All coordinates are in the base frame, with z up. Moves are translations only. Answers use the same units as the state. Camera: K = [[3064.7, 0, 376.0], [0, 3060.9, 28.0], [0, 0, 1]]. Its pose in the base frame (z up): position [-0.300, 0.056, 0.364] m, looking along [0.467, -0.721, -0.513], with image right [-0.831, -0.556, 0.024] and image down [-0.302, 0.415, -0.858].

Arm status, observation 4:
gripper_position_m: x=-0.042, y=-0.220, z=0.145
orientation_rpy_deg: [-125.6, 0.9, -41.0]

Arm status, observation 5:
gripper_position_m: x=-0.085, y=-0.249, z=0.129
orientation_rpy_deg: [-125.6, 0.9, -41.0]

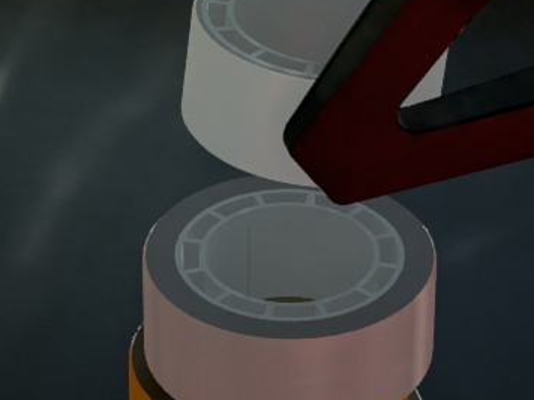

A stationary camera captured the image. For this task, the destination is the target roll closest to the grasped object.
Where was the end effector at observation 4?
x=-0.042, y=-0.220, z=0.145
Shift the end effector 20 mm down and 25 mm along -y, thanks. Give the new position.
x=-0.085, y=-0.274, z=0.109
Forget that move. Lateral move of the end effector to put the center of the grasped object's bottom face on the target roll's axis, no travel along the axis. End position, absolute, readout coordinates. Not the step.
x=-0.082, y=-0.250, z=0.129
